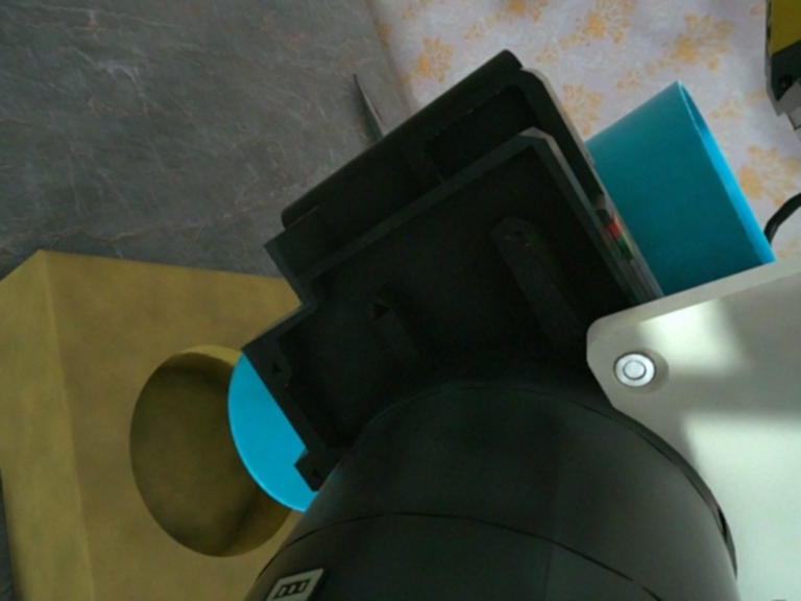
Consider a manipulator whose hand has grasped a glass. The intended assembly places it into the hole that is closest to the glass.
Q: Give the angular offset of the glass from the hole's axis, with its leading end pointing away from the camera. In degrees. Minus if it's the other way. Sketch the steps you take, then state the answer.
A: If it were straight, the glass would be seen about 49° from end-on
It's seen about 43° from end-on
Its rear end leans 49 - 43 = 6° towards the camera, so its leading end points away from the camera
Final answer: 6
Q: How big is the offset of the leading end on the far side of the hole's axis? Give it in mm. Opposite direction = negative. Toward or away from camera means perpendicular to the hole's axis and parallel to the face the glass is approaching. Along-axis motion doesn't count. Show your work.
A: Leading end at [309, 414], hole at [228, 444]
Gap along the axis ≈ 18.2 mm
Pushed straight in, it lands at [278, 425]
Its miss has a component of 53.1 px away from the camera
Scale that way ≈ 1.91 px/mm
Offset = 53.1 / 1.91 = 27.8 mm
Final answer: 27.8
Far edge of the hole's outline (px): [296, 419]
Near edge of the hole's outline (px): [134, 477]
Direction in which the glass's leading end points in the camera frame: [-0.74, 0.37, 0.56]
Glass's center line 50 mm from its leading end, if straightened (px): [409, 378]
